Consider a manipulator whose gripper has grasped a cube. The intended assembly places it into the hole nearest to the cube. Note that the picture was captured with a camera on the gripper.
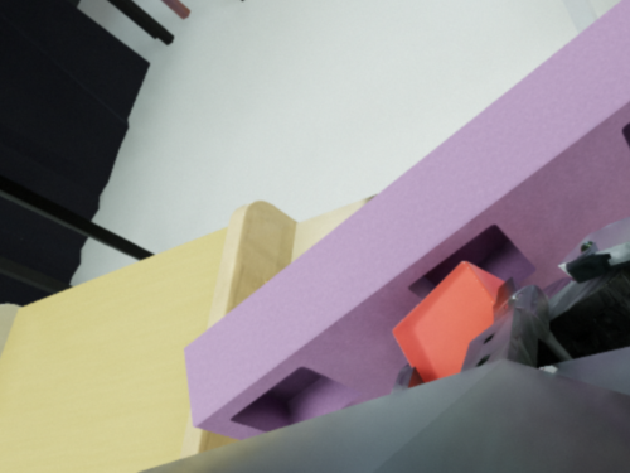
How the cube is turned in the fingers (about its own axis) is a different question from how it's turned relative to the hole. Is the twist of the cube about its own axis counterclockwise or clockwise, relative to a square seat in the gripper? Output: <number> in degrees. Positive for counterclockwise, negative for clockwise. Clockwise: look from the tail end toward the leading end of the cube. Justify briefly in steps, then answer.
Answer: Across its leading end, its midline runs from [420, 339] to [490, 272]
Square in the fingers, that would run from [416, 338] to [493, 274]
So it's rolled about 8° counterclockwise
=> 8
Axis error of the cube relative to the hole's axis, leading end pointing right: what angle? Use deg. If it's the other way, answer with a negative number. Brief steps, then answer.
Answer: Leading end at [454, 307]
10 mm back along its center line: [471, 332]
If it were straight, that would be at [467, 332]
The difference has a component of 3.6 px right
At about 3.54 px/mm, that's 3.6 / 3.54 = 1.0 mm
Its tail end leans asin(1.0 / 10) = 6° that way, so its leading end points left
=> -6
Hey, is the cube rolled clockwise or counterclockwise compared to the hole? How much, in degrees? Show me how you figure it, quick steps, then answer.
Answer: Across its leading end, its midline runs from [420, 339] to [490, 272]
Matched to the hole, that would run from [416, 338] to [493, 274]
So it's rolled about 8° counterclockwise
=> counterclockwise, 8°
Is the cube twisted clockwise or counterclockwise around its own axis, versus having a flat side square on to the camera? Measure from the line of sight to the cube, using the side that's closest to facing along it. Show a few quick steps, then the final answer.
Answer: Across its leading end, its midline runs from [420, 339] to [490, 272]
Square to the camera, that would run from [411, 334] to [497, 279]
So it's rolled about 20° counterclockwise
=> counterclockwise
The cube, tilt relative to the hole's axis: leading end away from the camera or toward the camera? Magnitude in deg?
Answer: toward, 4°
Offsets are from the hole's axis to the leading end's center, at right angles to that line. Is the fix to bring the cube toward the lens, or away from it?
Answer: Away from the lens, 4.3 mm.
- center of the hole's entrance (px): [474, 278]
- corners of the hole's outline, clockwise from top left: [406, 287], [494, 222], [537, 270], [458, 326]
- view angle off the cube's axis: 59°
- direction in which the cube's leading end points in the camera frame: [-0.45, -0.70, 0.55]
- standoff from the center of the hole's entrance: 9.0 mm
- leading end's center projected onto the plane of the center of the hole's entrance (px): [443, 285]
